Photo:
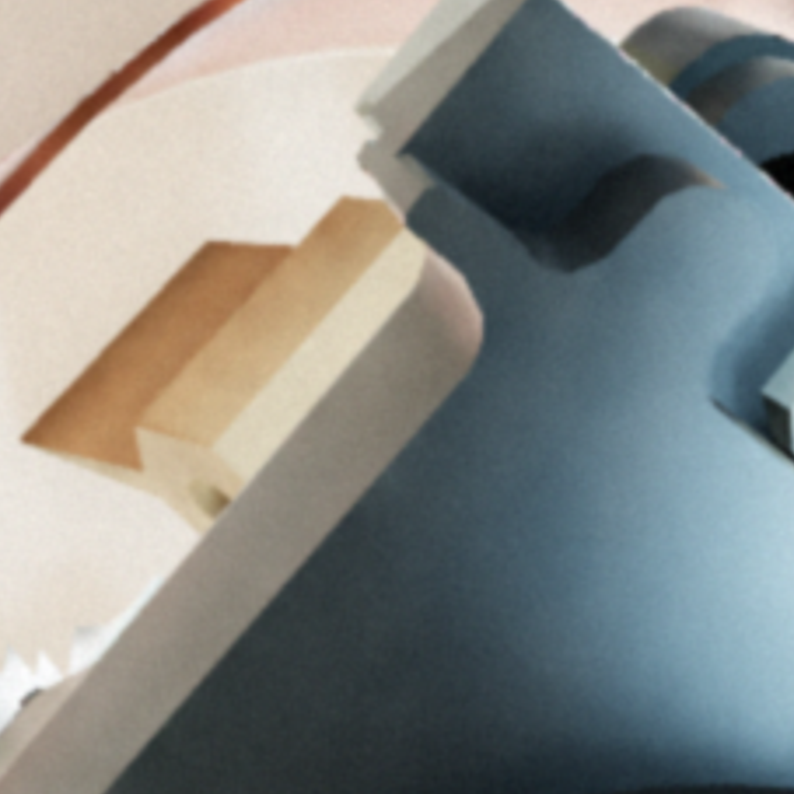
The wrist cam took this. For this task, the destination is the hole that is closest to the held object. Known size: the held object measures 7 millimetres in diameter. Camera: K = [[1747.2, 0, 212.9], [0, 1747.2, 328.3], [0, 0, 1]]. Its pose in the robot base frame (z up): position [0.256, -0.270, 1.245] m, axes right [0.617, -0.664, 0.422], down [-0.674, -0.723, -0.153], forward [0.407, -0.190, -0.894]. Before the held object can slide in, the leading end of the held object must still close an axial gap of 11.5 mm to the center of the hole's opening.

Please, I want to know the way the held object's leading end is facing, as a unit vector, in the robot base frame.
[0.98, 0.16, -0.07]

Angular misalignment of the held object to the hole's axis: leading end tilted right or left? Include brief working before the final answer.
Leading end at (162, 579)
10 mm back along its center line: (118, 655)
If it were straight, that would be at (104, 646)
The difference has a component of 16.2 px right
At about 9.15 px/mm, that's 16.2 / 9.15 = 1.8 mm
Its tail end leans asin(1.8 / 10) = 10° that way, so its leading end points left
So: Left

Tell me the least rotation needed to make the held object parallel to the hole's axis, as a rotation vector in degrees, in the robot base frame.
[0, -4, -9]

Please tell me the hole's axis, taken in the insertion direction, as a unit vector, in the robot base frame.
[1.00, 0.00, 0.00]
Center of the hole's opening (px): (219, 508)
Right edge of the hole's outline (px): (250, 535)
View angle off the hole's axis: 70°
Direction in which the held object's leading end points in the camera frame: [0.47, -0.77, 0.43]
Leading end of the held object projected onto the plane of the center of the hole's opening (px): (224, 506)
